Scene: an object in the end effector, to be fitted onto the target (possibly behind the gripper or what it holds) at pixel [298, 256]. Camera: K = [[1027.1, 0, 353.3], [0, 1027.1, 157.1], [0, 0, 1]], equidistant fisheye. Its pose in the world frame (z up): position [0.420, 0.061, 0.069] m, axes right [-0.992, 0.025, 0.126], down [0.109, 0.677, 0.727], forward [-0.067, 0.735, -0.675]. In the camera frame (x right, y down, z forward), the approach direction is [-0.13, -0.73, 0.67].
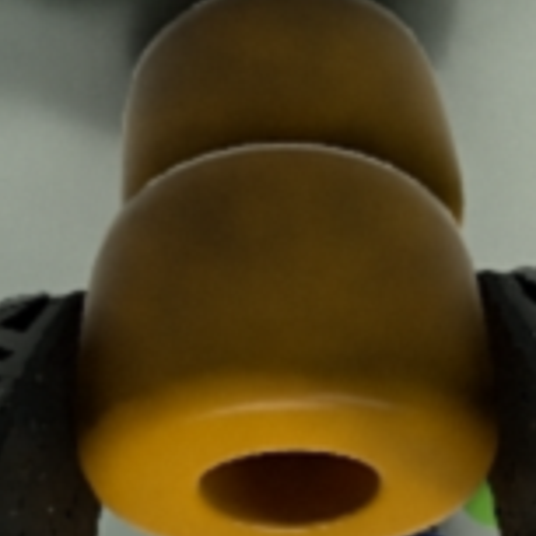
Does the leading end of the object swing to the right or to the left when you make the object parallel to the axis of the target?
Left
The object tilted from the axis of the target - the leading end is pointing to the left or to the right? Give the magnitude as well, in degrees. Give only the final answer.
Right, 3°
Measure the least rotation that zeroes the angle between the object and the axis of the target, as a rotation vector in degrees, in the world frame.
[0, -3, 0]
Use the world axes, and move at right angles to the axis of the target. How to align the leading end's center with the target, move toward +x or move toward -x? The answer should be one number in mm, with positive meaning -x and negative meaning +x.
+1
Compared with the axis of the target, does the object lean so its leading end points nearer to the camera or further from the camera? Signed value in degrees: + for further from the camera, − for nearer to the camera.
0
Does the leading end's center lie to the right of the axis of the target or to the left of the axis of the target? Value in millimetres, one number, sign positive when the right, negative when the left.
-1
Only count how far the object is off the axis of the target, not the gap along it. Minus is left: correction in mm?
1 mm
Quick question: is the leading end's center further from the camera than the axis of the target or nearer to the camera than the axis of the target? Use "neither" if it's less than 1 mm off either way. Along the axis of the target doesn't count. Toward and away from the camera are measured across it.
Nearer
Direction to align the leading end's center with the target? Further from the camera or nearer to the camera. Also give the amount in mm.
Further, 3 mm
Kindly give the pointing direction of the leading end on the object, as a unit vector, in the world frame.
[-0.06, 0.01, -1.00]
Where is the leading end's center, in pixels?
(281, 257)
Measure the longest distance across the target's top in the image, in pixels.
331 px
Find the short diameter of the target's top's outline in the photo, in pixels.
203 px
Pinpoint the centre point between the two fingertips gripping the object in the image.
(284, 318)
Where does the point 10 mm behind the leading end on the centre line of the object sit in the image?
(285, 372)
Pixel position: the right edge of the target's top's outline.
(462, 237)
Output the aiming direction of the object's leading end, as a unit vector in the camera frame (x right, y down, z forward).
[-0.07, -0.73, 0.68]
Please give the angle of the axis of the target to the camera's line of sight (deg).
53°
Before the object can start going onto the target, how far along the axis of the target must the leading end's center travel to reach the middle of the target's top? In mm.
2 mm
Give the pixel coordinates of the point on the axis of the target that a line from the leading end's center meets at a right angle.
(301, 280)
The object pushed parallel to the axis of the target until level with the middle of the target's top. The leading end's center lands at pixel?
(278, 232)
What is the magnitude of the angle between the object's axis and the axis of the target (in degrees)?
3°
